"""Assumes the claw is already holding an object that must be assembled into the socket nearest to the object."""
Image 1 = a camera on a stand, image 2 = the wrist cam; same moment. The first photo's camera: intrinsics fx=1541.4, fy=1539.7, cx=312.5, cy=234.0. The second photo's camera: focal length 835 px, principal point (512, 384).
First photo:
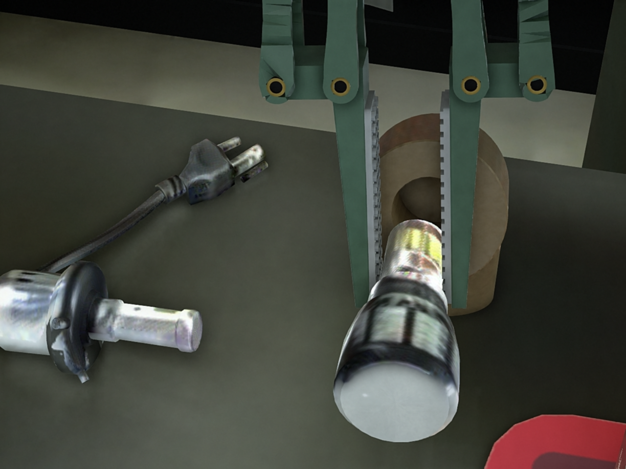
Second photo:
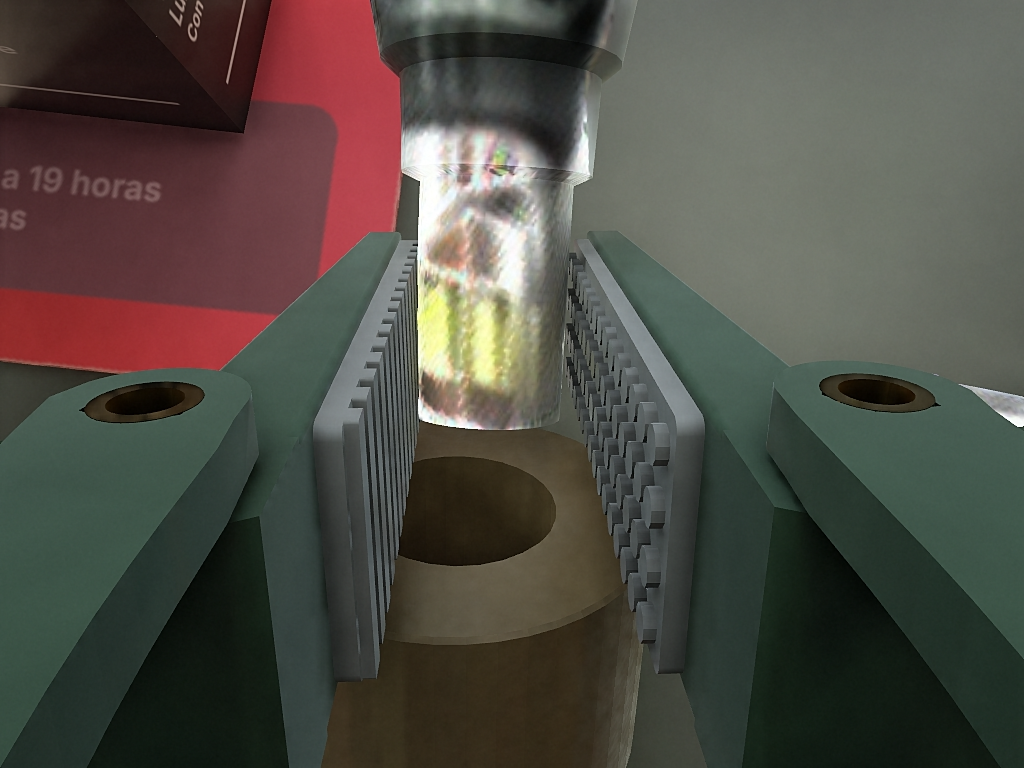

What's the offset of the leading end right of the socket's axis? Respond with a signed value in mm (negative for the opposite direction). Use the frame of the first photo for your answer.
-2.3

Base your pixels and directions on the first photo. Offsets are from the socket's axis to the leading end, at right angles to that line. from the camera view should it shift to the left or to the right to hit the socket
to the right

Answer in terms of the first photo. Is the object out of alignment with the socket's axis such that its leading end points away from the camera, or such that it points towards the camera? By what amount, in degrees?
towards, 16.6 degrees

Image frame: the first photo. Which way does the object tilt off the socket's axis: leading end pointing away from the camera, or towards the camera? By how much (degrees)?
towards, 16.6 degrees

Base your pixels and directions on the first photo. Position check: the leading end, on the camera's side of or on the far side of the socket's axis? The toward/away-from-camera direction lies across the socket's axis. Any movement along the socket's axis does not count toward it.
far side
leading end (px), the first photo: (417, 244)
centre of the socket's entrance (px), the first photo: (429, 214)
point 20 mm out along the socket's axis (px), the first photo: (426, 233)
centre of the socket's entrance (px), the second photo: (457, 505)
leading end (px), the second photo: (486, 416)
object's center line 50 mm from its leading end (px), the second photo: (500, 39)
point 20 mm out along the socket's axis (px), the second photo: (457, 368)
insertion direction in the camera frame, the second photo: [-0.03, 0.91, 0.41]
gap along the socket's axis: 9.7 mm
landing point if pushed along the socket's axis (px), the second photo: (485, 477)
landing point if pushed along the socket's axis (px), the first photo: (419, 235)

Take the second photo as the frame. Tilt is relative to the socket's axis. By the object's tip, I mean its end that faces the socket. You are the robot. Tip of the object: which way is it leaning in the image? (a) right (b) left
b

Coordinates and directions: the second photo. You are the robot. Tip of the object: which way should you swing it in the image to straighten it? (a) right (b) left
a
